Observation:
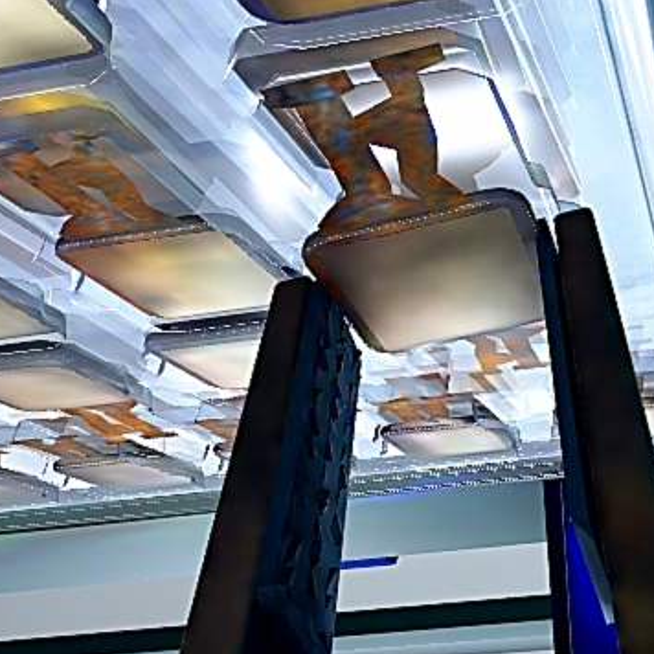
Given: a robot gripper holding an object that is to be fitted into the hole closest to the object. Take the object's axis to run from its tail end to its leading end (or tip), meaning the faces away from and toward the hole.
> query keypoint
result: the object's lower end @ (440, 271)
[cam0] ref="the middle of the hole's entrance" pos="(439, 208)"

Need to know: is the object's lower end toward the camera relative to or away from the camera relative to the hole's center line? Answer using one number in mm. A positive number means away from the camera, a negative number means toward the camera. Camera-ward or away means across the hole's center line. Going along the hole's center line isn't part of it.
4.9
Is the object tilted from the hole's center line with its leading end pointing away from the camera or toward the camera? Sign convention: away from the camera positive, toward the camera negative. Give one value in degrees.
9
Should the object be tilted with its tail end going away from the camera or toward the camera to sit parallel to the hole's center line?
Away
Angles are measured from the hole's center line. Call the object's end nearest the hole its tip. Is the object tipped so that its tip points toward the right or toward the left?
Its tip points toward the left.
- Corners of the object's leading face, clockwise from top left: (290, 233), (521, 178), (568, 302), (374, 346)
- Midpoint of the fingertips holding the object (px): (448, 292)
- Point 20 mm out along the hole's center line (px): (441, 332)
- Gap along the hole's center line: 8.5 mm
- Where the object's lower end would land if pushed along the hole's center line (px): (440, 221)
